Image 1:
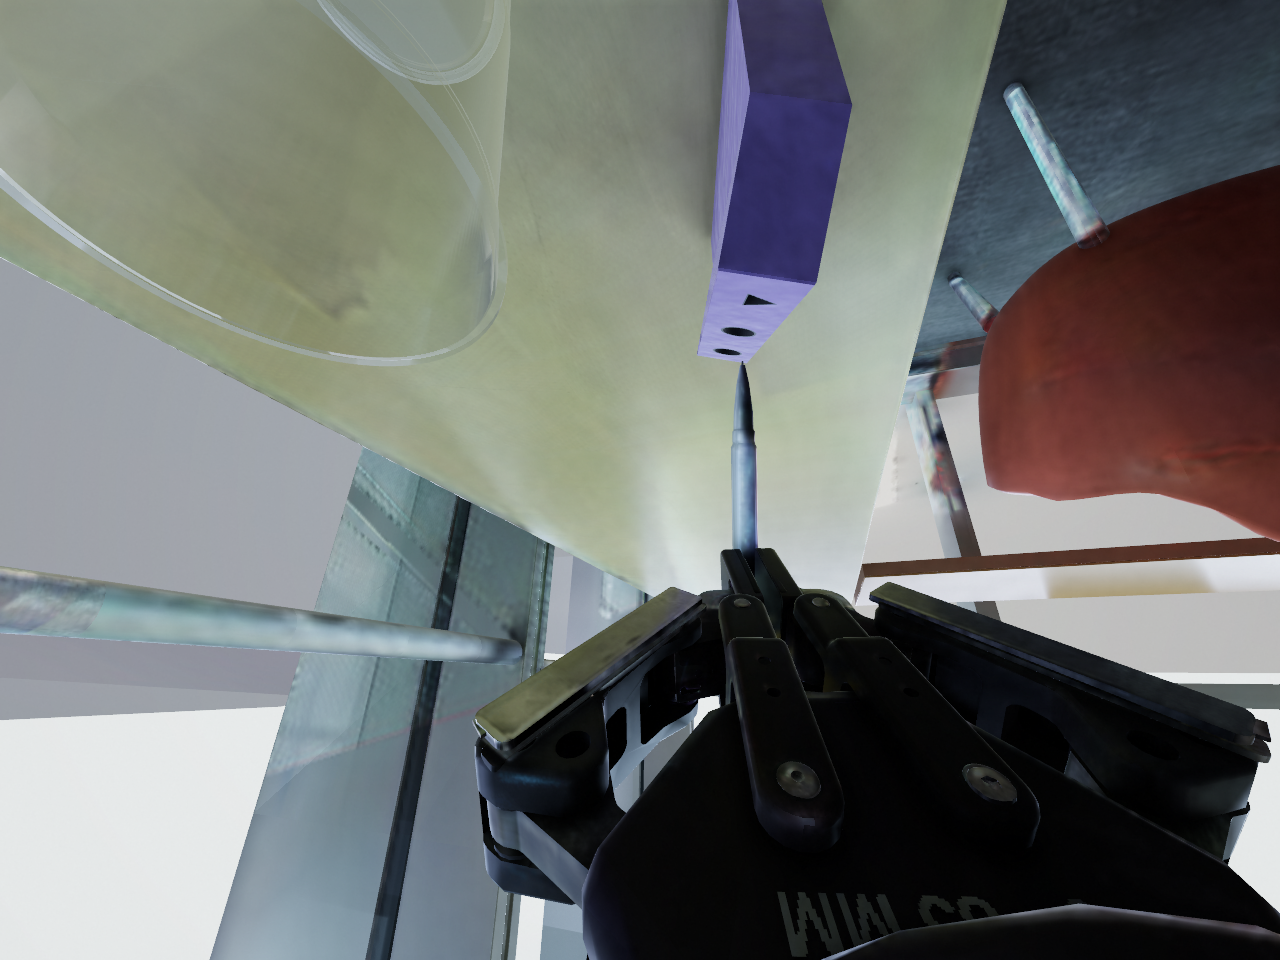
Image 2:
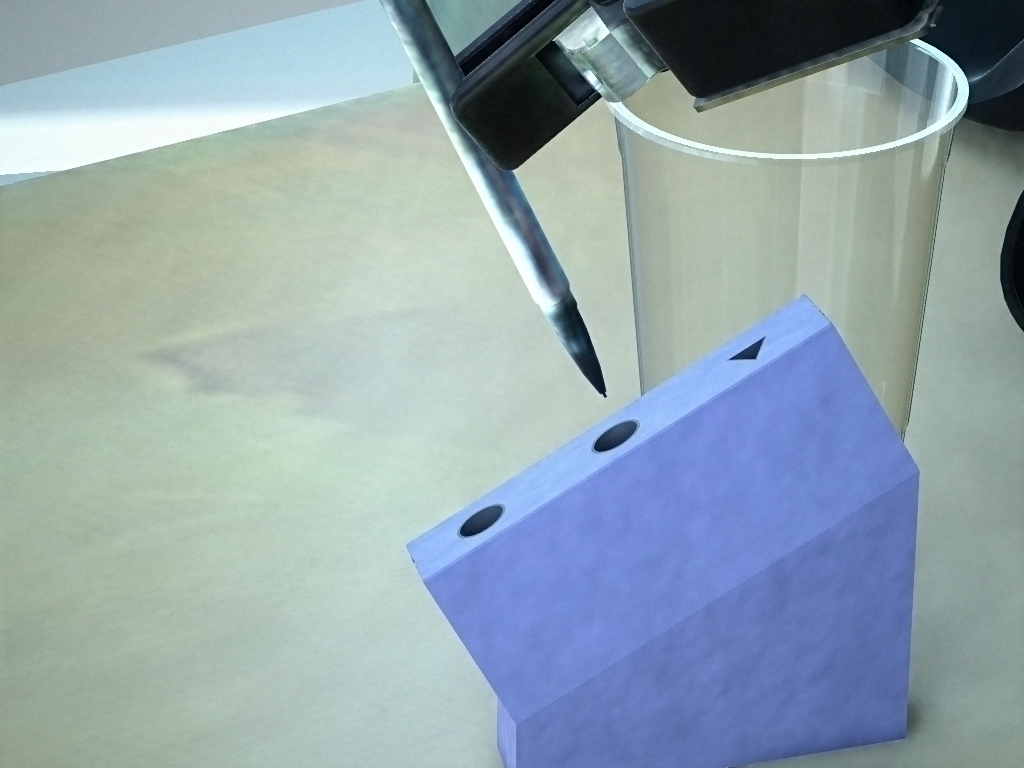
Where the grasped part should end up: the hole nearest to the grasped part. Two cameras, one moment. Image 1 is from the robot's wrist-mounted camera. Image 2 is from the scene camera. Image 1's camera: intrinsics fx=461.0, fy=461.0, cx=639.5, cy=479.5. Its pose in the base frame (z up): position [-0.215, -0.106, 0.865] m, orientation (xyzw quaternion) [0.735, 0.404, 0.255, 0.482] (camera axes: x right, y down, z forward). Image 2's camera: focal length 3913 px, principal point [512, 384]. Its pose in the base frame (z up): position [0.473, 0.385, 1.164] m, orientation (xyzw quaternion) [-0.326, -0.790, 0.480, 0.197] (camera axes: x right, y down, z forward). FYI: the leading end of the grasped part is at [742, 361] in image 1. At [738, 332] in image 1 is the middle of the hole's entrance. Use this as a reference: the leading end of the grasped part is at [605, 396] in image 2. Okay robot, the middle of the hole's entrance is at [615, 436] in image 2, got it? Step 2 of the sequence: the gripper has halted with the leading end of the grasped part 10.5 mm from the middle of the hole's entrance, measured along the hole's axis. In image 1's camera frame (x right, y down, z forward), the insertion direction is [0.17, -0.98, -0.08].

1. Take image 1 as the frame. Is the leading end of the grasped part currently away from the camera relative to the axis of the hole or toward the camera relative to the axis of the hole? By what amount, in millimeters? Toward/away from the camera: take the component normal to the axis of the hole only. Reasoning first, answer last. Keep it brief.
Image 1: leading end at [742, 361], hole at [738, 332]
Image 2: leading end at [605, 396], hole at [615, 436]
Let g be the gap along the axis, d the offset away from image 1's camera, and s the offset to the right in image 1
s ≈ 3.3 mm
In image 1 it looks 9.6 mm out along the axis: 0.97 g + 0.25 d = 9.6
In image 2 it looks 2.8 mm across the axis (right is positive): -0.99 d + 0.11 s = 2.8
Solving: g = 10.5 mm, d = -2.5 mm
Answer: 2.5 mm toward

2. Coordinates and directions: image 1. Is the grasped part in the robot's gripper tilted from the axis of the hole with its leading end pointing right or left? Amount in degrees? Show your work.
Leading end at [742, 361]
50 mm back along its center line: [744, 501]
If it were straight, that would be at [716, 498]
The difference has a component of 27.6 px right
At about 2.82 px/mm, that's 27.6 / 2.82 = 9.8 mm
Its back end leans asin(9.8 / 50) = 11° that way, so its leading end points left
Answer: 11° left

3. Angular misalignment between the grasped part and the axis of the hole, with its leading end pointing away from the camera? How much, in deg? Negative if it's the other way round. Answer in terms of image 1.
3
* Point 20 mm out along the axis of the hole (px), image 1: [728, 387]
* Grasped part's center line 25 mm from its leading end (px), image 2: [561, 310]
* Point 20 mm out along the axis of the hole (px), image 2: [571, 365]
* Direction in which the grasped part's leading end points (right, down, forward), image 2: [0.40, 0.76, 0.52]
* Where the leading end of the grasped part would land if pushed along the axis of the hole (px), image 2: [628, 434]
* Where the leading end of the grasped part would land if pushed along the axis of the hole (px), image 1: [748, 331]
